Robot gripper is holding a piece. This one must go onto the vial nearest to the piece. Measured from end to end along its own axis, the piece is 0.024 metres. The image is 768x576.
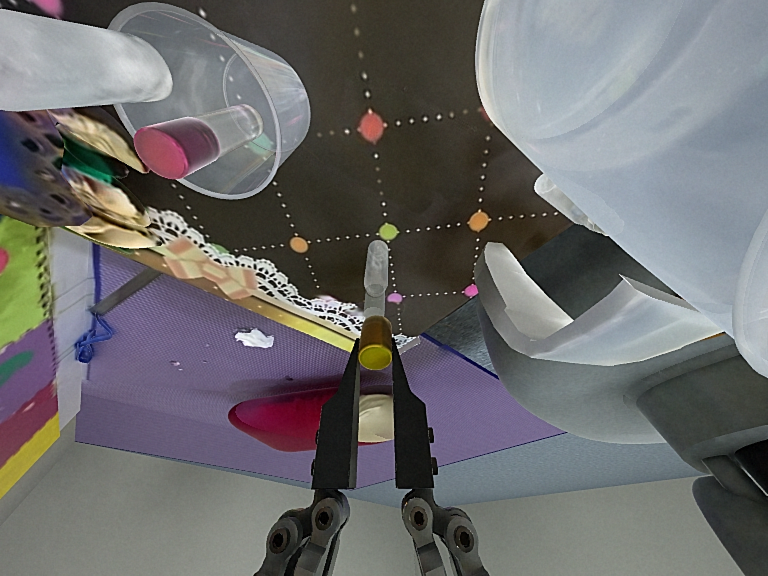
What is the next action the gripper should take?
Tilt the piece's back end 12° away from the camera, pivoting on its leading end. Shift the piece 2.0 mm left. Then slide it straight on.
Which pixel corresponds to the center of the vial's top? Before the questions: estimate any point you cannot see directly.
(373, 314)
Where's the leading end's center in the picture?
(376, 327)
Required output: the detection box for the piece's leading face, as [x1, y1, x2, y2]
[361, 315, 391, 339]
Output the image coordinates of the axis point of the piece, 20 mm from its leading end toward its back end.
(375, 353)
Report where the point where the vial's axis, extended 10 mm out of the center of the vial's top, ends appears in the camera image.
(373, 327)
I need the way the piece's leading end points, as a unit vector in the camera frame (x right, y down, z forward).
[0.00, -0.49, 0.87]
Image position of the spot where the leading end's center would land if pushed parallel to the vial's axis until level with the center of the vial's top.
(377, 314)
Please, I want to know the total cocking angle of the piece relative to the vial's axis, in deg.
12°
